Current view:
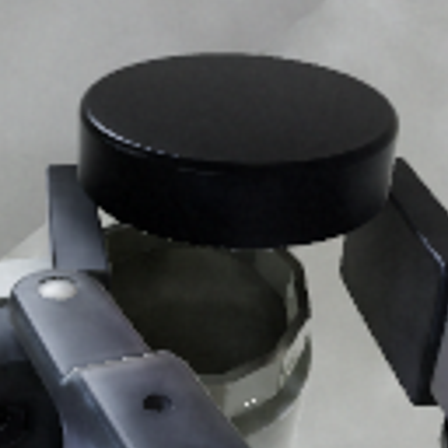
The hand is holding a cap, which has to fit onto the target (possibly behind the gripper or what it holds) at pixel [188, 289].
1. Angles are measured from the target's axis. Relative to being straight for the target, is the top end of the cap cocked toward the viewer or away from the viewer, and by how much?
Away from the viewer, 18.1°
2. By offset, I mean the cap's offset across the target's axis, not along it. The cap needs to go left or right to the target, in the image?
Left
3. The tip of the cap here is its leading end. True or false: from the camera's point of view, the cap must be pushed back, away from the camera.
False
